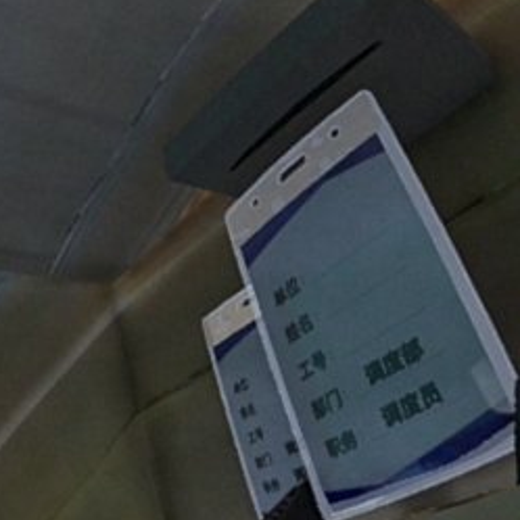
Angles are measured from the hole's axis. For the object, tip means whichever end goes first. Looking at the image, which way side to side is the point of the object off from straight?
Left

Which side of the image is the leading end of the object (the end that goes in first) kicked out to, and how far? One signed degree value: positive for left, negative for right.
2°

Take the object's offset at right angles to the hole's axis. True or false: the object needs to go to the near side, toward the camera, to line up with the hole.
True

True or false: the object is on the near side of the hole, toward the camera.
False

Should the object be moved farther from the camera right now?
No

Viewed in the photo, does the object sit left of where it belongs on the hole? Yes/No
Yes

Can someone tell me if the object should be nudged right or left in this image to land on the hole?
It should be nudged right.

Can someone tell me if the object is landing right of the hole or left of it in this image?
It's landing left of it.

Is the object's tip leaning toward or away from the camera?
It's leaning away from the camera.

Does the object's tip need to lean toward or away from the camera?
It needs to lean toward the camera.
